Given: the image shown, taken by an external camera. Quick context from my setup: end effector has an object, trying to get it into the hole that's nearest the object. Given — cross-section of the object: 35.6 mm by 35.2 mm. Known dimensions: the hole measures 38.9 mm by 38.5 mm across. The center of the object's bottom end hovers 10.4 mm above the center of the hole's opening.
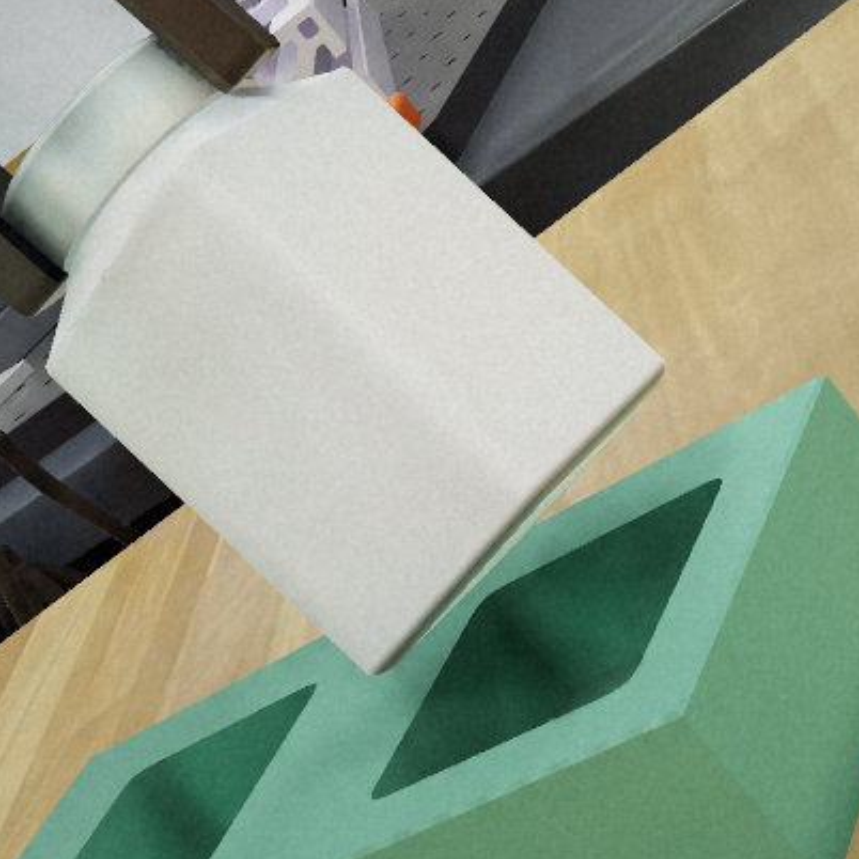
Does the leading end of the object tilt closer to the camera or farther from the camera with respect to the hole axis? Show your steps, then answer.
If it were straight, the object would be seen about 73° from end-on
It's seen about 92° from end-on
Its upper end leans 92 - 73 = 19° farther from the camera, so its leading end points closer to the camera
Answer: closer

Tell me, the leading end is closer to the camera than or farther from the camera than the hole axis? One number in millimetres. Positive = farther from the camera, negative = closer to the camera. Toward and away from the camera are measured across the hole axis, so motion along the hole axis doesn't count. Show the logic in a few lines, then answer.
Leading end at (528, 524), hole at (548, 636)
Gap along the axis ≈ 10.4 mm
Pushed straight in, it lands at (586, 593)
Its miss has a component of 8.3 px farther from the camera
Scale that way ≈ 2.95 px/mm
Offset = 8.3 / 2.95 = 2.8 mm
Answer: 2.8

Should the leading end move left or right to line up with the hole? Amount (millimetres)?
6.2 mm left

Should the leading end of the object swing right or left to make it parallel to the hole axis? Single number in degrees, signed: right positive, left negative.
-7

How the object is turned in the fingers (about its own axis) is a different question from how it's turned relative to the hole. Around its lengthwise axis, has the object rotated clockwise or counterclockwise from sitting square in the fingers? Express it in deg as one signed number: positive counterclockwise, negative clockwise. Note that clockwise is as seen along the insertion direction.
-28

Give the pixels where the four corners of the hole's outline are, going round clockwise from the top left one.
(482, 596), (728, 470), (630, 684), (363, 807)

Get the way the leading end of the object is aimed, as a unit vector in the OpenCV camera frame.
[0.73, 0.68, -0.04]

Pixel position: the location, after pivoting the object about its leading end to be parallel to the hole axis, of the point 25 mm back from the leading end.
(384, 353)

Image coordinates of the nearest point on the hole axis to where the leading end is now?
(489, 567)
